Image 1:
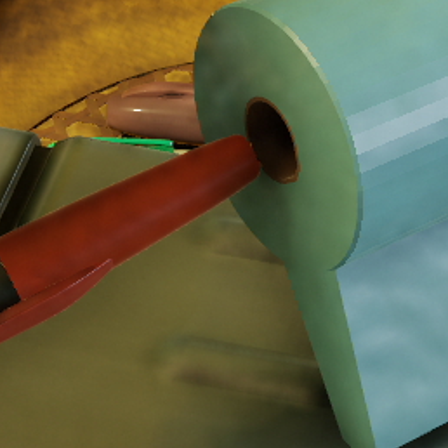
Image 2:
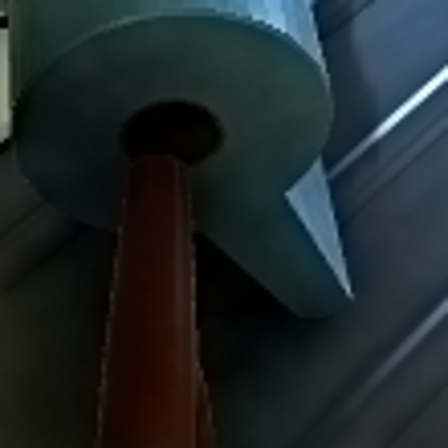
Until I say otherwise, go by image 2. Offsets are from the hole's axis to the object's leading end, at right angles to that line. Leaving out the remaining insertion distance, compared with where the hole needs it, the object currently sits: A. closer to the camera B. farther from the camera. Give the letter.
B

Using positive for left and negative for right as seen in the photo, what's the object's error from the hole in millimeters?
+2 mm

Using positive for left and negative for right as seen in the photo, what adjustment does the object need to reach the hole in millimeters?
-2 mm

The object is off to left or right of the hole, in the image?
Left

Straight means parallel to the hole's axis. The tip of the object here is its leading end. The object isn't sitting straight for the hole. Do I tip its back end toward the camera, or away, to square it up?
Toward

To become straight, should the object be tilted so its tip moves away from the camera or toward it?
It should be tilted so its tip moves away from the camera.

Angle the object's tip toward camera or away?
away

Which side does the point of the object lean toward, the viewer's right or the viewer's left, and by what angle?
The viewer's right, 8°

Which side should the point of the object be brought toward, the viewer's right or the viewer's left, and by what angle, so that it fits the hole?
The viewer's left, 8°
